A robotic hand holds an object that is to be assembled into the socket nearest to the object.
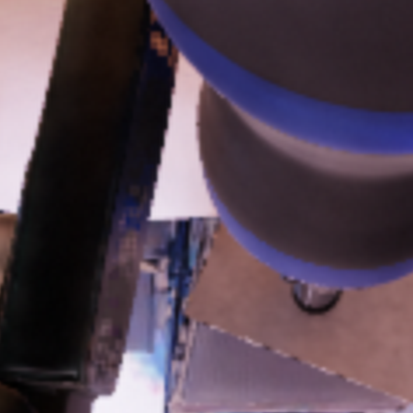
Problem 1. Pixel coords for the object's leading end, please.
(316, 285)
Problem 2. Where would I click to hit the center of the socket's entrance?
(317, 288)
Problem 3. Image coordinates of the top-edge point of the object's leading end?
(316, 264)
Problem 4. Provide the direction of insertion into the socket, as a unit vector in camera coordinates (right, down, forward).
[-0.07, 0.30, 0.95]
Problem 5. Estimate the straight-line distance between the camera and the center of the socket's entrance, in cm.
21.7 cm
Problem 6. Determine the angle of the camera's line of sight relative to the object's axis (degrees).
12 degrees
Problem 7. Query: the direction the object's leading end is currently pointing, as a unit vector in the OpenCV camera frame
[-0.09, 0.44, 0.89]
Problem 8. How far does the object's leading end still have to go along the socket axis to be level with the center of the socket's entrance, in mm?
Hard to tell from nearly end-on: roughly 0 to 16 mm. A side view would settle it.
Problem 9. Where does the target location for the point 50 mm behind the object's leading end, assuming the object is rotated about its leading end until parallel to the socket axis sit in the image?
(323, 266)
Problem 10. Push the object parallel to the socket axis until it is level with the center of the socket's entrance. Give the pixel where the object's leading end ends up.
(316, 286)
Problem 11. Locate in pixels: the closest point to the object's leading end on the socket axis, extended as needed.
(317, 288)
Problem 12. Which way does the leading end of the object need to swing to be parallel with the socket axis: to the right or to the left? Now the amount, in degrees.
Right, 1 degree
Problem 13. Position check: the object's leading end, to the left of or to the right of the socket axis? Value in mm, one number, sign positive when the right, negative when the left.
-0.2
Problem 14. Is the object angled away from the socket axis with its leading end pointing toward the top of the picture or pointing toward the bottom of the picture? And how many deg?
Down, 9 degrees
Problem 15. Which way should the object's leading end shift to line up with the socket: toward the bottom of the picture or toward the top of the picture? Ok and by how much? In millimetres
Down, 0.4 mm
